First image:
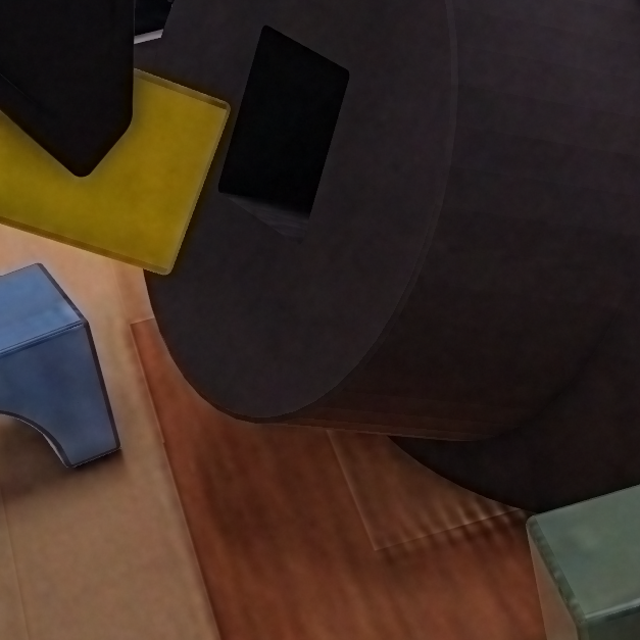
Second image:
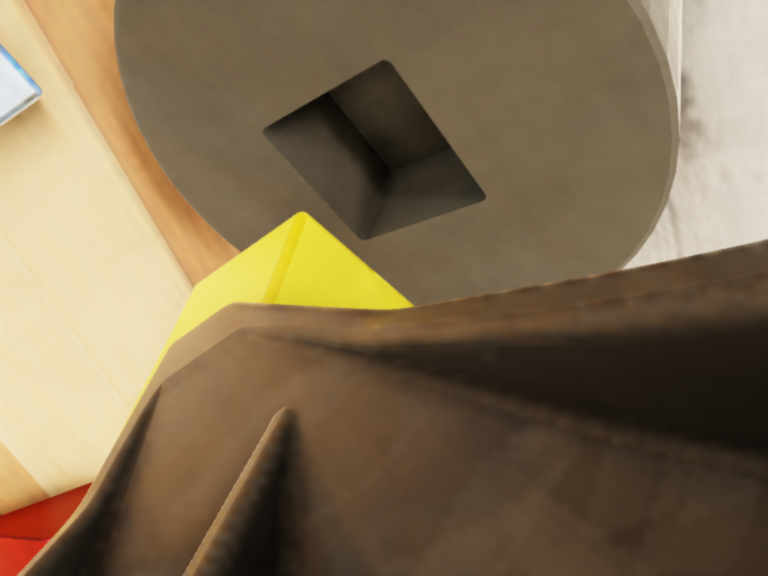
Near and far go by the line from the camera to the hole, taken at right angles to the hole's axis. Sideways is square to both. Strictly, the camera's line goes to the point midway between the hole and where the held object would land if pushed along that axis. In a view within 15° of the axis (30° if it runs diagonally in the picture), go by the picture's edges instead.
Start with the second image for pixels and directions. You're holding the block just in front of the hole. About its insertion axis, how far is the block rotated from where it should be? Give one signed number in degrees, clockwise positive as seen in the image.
-6°

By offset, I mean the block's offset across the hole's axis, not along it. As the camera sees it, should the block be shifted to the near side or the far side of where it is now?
the near side

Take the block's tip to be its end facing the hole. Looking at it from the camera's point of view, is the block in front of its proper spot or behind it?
behind

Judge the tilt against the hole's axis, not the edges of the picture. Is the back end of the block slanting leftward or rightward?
It slants rightward.

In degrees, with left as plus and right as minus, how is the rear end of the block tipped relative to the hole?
-5°

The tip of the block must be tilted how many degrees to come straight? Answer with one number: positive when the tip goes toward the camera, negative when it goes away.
+8°
